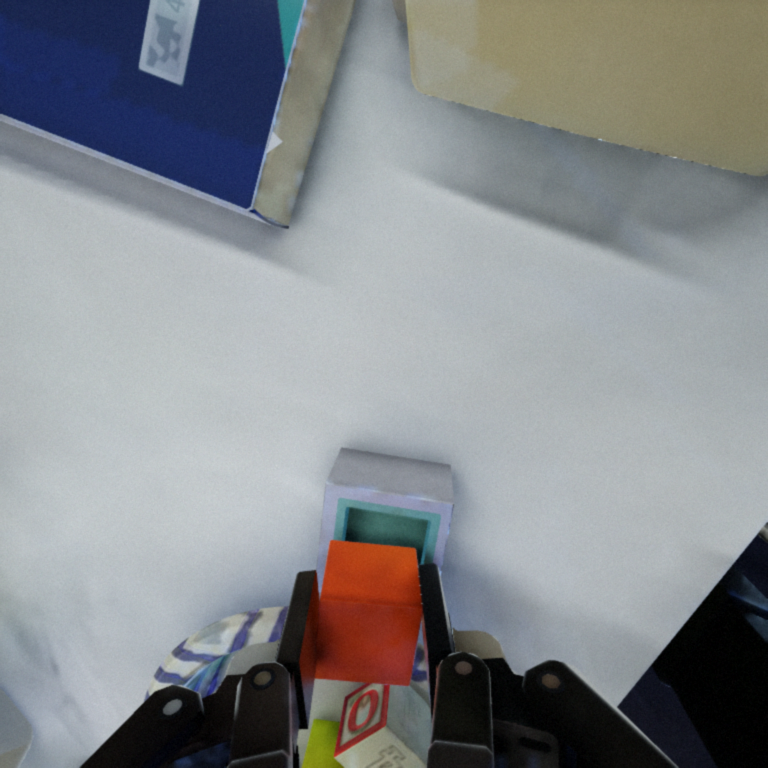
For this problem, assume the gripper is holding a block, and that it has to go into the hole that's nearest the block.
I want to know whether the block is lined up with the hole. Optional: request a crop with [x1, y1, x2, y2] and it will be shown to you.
[280, 470, 530, 720]
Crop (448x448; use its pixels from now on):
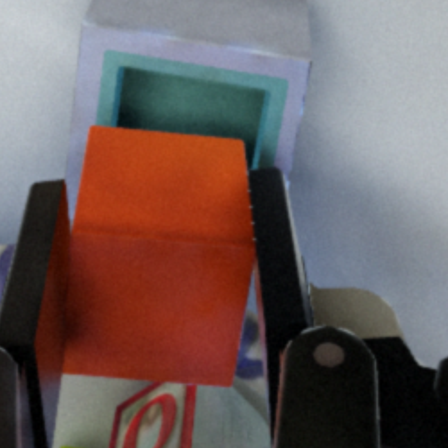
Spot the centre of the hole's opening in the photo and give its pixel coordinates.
(184, 143)
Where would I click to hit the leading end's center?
(158, 194)
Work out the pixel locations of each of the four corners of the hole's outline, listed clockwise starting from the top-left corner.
(118, 65), (271, 90), (248, 219), (102, 193)
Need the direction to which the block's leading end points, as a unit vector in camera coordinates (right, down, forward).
[-0.01, -0.28, 0.96]
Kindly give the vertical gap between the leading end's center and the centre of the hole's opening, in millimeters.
7.7
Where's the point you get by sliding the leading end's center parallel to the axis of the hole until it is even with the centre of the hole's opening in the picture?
(163, 170)
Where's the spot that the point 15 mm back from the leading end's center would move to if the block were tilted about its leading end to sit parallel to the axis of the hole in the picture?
(148, 247)
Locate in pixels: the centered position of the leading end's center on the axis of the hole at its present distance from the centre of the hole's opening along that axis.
(180, 166)
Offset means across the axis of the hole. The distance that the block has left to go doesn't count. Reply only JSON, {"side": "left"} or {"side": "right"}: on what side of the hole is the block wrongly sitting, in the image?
{"side": "left"}
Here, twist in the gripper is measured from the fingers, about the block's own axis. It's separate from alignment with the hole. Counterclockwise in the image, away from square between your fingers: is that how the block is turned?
No
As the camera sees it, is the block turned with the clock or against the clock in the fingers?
with
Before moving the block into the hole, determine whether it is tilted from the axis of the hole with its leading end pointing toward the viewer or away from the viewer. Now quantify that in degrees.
0.6° toward
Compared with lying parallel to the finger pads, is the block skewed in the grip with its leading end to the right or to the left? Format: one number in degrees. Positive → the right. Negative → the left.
0.1
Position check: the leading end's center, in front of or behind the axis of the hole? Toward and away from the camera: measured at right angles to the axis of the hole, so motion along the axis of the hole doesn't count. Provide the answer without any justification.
Behind
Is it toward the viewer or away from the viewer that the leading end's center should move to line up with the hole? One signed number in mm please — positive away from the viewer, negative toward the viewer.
-7.1
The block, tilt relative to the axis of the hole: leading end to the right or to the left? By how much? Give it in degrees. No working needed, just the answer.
6.1° left
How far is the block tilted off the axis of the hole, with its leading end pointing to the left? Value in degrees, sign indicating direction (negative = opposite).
6.1
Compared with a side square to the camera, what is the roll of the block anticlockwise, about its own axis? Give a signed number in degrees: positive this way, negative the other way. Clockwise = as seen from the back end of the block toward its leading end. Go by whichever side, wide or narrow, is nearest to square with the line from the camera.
-5.1
